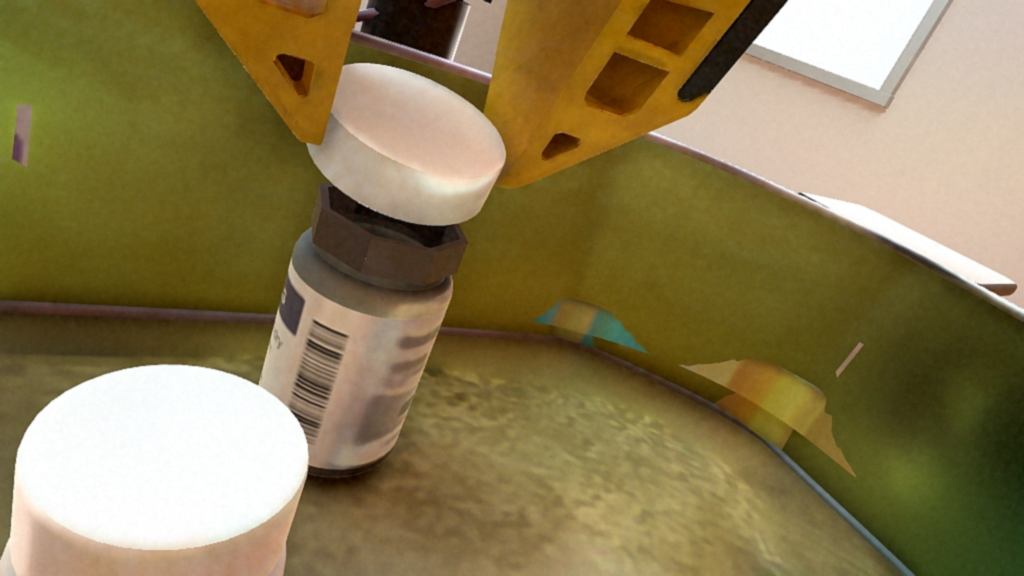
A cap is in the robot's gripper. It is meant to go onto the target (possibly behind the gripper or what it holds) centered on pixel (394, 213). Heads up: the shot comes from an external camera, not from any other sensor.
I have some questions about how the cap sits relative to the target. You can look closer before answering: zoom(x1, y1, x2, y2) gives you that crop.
zoom(260, 50, 530, 320)
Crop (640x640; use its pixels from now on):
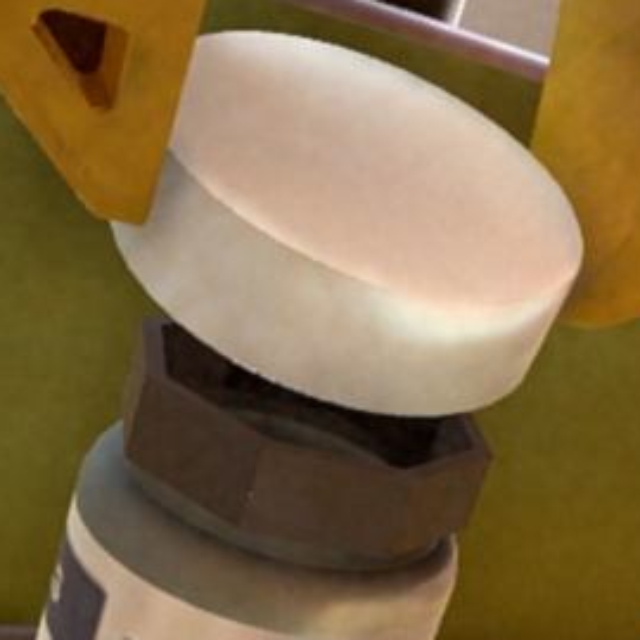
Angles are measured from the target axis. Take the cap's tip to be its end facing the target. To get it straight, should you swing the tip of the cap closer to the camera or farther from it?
closer
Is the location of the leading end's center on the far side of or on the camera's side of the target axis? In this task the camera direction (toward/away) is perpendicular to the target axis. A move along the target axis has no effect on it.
Far side
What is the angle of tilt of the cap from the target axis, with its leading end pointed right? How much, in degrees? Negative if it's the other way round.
-4
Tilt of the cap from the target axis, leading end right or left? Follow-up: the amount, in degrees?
Left, 4°
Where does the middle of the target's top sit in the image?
[319, 387]
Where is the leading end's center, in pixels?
[330, 274]
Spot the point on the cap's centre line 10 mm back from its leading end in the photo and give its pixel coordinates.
[375, 163]
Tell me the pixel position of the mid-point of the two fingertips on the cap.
[343, 256]
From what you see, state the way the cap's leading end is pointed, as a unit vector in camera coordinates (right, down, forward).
[-0.43, 0.69, 0.58]
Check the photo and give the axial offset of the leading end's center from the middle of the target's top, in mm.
6.9 mm
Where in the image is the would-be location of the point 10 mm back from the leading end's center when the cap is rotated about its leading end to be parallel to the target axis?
[370, 149]
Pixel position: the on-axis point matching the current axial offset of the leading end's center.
[346, 303]
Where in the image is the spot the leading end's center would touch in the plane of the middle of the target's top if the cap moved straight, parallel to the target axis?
[305, 356]
